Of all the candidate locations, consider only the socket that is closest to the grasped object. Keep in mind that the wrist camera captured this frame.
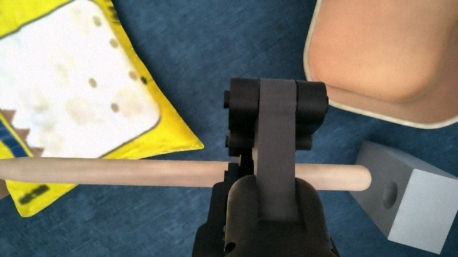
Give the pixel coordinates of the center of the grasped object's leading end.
(368,178)
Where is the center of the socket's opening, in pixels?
(389,195)
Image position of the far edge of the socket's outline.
(383,193)
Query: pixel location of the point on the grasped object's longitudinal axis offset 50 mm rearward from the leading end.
(284,176)
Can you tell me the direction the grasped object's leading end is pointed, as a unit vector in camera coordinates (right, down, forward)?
[1.00, 0.04, 0.07]
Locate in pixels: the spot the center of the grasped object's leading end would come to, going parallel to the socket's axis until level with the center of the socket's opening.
(400,186)
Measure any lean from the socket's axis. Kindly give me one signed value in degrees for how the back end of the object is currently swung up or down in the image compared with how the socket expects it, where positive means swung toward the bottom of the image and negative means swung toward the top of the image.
+13°
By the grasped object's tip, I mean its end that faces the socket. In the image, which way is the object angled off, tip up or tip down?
Tip up
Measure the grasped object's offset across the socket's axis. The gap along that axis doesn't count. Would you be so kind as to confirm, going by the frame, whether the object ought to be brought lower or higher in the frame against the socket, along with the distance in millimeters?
Lower, 6.4 mm
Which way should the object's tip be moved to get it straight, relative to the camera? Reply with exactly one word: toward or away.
toward
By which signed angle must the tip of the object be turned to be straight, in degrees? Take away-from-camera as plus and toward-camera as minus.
-6°
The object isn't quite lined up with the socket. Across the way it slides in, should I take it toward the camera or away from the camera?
away
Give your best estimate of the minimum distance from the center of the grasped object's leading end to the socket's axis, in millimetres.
11.5 mm
